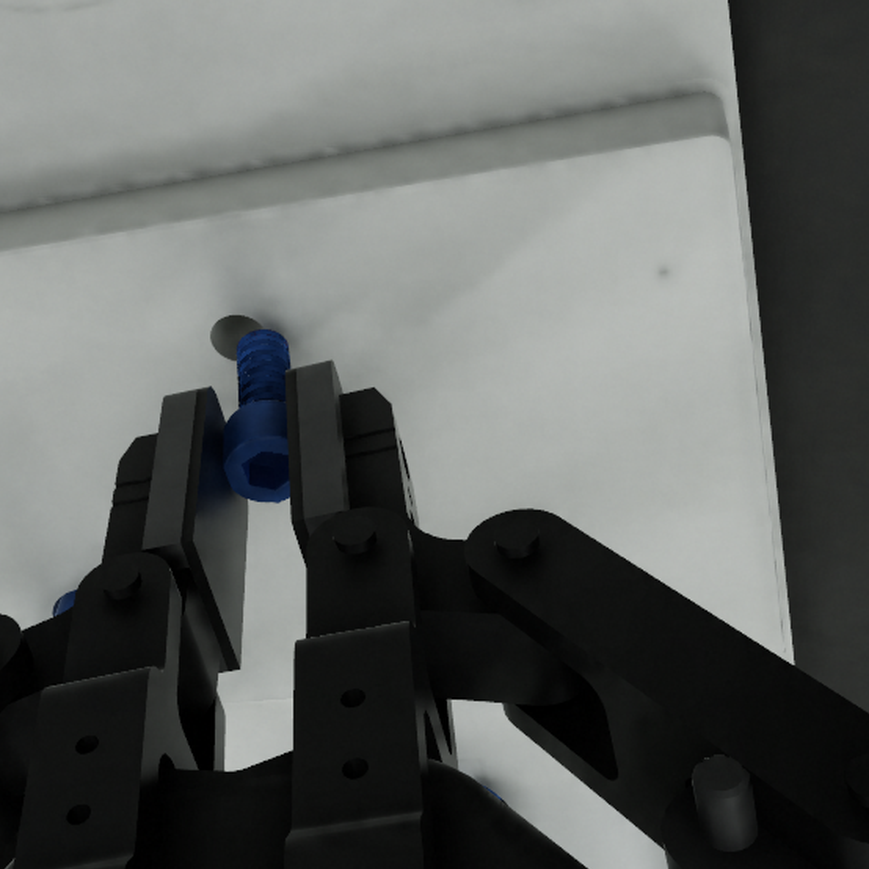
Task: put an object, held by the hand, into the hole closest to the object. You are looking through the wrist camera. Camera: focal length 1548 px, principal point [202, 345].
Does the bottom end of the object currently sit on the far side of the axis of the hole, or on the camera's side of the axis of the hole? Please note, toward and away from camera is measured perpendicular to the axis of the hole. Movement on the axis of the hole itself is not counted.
Camera's side
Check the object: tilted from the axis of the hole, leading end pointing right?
No
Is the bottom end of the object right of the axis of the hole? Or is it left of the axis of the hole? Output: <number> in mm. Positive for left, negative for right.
-4
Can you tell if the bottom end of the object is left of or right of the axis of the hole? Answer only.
Right
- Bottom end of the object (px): [262, 348]
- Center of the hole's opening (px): [238, 339]
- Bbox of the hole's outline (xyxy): [210, 315, 266, 361]
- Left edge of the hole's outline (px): [210, 332]
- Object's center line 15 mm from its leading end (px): [266, 410]
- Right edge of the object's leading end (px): [288, 351]
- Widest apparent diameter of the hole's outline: 57 px
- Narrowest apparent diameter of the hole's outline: 45 px
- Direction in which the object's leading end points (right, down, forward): [-0.01, -0.61, 0.80]
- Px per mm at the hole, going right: 6.4
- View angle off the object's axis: 38 deg
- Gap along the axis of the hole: 2 mm
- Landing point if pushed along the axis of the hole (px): [264, 339]
